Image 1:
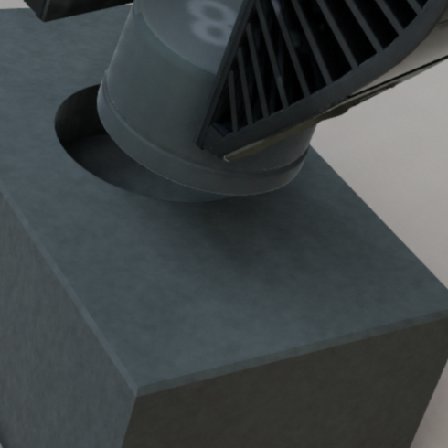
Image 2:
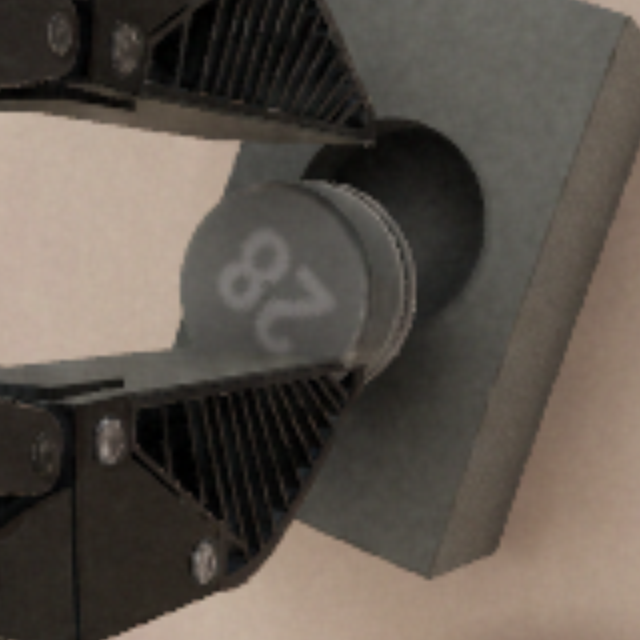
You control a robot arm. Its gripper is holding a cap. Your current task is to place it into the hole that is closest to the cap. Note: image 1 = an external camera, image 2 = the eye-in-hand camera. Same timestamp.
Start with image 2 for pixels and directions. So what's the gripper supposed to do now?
Swing the cap's rear end 4° up in the image, pivoting on its leading end. Shift the cap 11.1 mm up in the image and 4.1 mm towards the camera. Then push it straight in.
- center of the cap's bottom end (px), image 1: (201, 128)
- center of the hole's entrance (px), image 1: (161, 138)
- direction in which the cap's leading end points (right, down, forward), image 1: [-0.37, 0.81, 0.46]
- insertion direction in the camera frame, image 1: [-0.30, 0.84, 0.44]
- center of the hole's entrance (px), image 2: (384, 223)
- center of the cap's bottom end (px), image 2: (319, 288)
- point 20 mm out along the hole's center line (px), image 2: (330, 209)
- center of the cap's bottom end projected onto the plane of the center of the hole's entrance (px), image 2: (346, 291)
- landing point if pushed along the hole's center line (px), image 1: (185, 184)
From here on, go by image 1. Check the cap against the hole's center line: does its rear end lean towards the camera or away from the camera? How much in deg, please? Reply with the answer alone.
1° towards
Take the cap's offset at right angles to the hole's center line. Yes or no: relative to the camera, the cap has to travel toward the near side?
No
